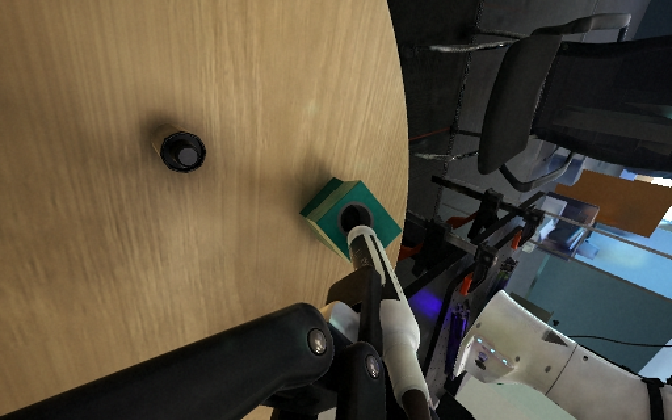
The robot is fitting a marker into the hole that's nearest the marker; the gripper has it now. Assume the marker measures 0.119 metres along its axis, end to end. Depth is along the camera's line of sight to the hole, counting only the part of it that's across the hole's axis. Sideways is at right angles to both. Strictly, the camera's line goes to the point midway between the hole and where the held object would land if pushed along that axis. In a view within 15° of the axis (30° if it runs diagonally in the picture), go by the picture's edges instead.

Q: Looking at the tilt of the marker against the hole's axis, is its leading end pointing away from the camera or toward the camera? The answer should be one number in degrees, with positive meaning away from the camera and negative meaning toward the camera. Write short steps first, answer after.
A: Leading end at (362, 239)
50 mm back along its center line: (375, 277)
If it were straight, that would be at (402, 257)
The difference has a component of 15.7 px toward the camera
At about 2.01 px/mm, that's 15.7 / 2.01 = 7.8 mm
Its back end leans asin(7.8 / 50) = 9° that way, so its leading end points away from the camera
Answer: 9
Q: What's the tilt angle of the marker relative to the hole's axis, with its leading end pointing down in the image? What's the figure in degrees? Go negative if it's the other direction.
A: -15
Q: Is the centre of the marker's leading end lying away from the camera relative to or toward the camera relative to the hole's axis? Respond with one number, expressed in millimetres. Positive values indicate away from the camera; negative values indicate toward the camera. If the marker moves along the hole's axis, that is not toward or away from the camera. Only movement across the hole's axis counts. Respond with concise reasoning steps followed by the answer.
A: Leading end at (362, 239), hole at (356, 220)
Gap along the axis ≈ 4.8 mm
Pushed straight in, it lands at (359, 237)
Its miss has a component of 9.2 px away from the camera
Scale that way ≈ 1.49 px/mm
Offset = 9.2 / 1.49 = 6.2 mm
Answer: 6.2
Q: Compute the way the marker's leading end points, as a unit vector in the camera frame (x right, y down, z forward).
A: [-0.03, -0.25, 0.97]
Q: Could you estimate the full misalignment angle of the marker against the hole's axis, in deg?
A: 17 degrees
